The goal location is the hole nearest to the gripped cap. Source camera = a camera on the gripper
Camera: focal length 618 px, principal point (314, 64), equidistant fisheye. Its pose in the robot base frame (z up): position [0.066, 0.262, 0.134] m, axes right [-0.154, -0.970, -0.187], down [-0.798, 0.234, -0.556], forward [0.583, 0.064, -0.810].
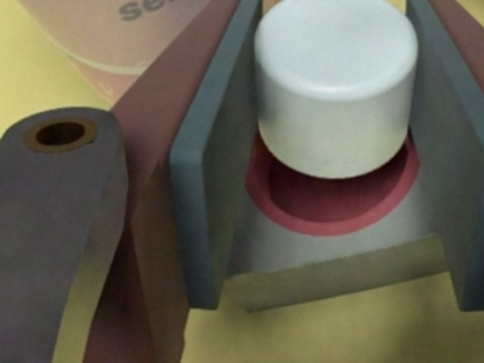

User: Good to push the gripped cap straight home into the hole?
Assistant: No. Swing the gripped cap's rear end 14° left and 8° toward the camera, pivoting on its leading end. Shift the gripped cap 2.5 mm left. Then guide it straight in.
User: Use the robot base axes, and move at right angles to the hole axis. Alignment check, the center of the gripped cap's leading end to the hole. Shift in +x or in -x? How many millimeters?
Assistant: +x, 0.5 mm
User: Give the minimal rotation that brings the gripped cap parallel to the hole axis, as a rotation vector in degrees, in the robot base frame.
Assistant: [-12, -10, 0]
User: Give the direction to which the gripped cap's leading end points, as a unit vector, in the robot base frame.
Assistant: [-0.17, 0.22, -0.96]
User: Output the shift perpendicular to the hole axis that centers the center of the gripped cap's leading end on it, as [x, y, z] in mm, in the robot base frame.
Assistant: [0.5, 2.6, 0.0]
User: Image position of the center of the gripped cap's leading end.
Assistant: (333, 118)
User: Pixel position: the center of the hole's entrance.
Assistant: (329, 148)
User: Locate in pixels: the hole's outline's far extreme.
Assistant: (307, 86)
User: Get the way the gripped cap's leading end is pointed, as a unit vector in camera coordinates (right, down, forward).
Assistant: [0.00, 0.72, 0.70]
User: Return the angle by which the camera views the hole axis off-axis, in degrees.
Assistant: 28°
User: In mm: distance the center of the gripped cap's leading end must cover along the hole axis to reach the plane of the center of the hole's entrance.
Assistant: 11.6 mm
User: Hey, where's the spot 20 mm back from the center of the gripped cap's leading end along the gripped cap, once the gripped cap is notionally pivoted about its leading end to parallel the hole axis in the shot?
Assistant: (311, 53)
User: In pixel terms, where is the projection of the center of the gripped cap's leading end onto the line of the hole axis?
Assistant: (318, 119)
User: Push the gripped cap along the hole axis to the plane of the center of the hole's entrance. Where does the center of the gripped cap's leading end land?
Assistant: (343, 147)
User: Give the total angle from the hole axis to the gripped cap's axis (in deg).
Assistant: 16°
